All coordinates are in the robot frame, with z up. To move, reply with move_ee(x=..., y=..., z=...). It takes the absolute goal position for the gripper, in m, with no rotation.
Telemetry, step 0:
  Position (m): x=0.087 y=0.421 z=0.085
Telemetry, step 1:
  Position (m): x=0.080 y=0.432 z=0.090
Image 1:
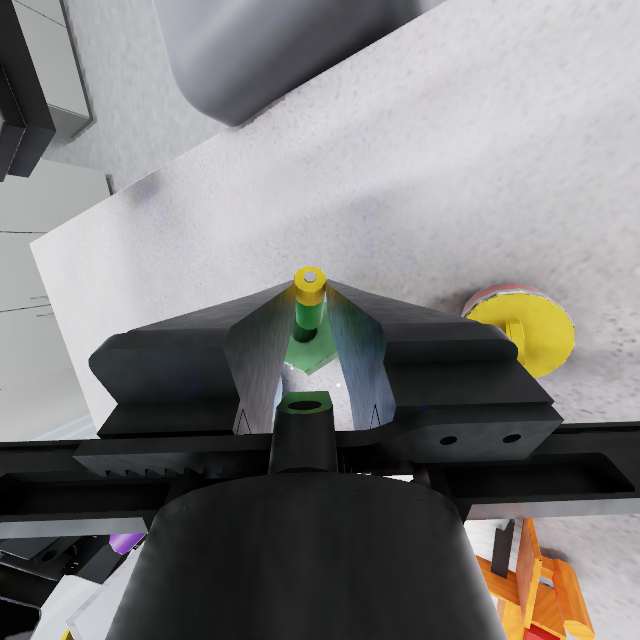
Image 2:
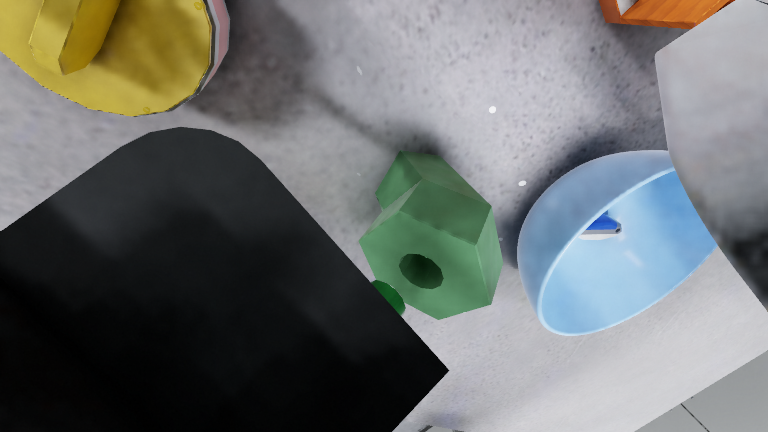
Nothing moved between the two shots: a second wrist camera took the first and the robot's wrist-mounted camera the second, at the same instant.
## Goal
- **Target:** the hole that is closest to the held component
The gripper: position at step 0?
x=0.087 y=0.421 z=0.085

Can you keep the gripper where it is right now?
move_ee(x=0.080, y=0.432, z=0.090)
